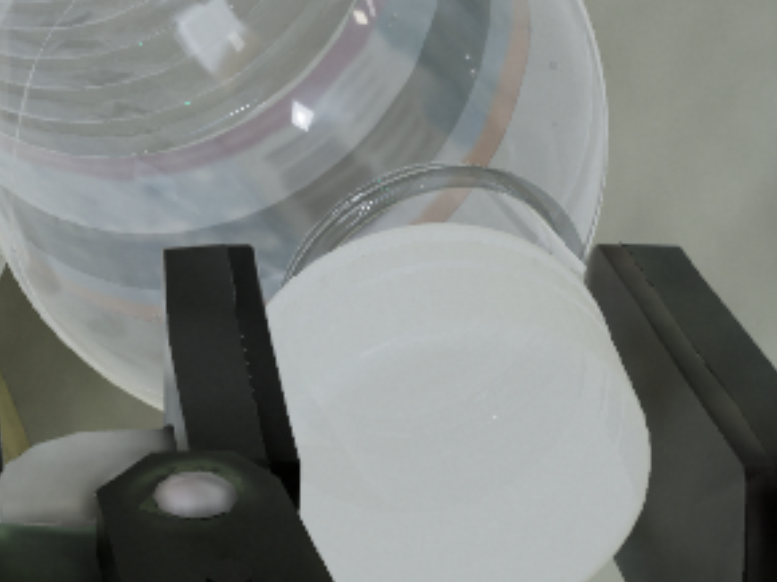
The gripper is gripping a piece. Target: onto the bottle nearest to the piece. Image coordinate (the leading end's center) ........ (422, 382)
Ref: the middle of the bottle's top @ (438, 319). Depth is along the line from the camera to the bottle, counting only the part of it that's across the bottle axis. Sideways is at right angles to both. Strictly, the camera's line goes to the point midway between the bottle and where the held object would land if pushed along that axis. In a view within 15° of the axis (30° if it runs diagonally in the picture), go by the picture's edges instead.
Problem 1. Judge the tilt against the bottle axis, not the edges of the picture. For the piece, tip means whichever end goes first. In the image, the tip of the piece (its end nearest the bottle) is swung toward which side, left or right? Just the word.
right
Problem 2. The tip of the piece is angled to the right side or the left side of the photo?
It is angled to the right side.
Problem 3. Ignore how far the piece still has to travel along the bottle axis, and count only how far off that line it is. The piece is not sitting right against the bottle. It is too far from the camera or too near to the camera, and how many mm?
Too near to the camera, by 9.5 mm.
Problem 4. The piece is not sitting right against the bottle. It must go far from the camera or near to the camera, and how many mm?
Far from the camera, by 9.5 mm.
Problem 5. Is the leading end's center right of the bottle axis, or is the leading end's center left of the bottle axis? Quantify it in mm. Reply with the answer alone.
left, 4.1 mm
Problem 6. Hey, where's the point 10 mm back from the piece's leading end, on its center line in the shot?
(452, 469)
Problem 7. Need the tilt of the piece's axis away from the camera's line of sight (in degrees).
39 degrees
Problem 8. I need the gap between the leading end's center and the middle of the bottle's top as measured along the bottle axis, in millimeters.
15.5 mm
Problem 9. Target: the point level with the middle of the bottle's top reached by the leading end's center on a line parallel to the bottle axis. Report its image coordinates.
(345, 275)
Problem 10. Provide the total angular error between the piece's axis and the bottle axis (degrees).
12 degrees
